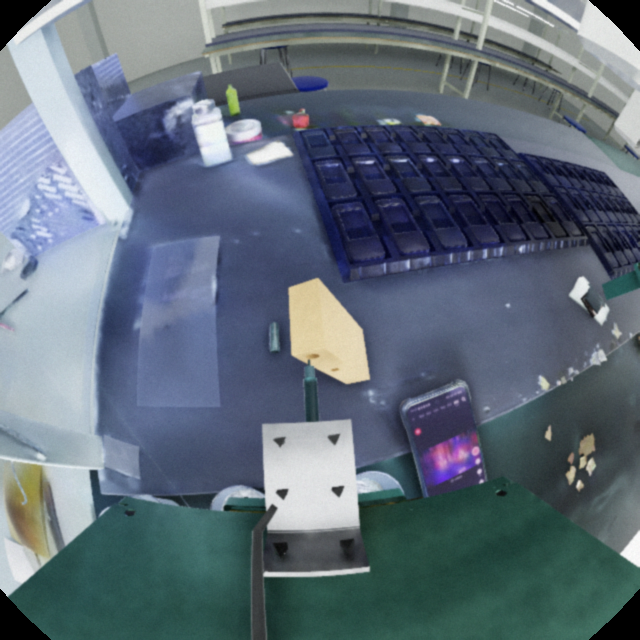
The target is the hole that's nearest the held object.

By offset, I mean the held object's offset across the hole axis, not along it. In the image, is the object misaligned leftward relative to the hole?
Yes
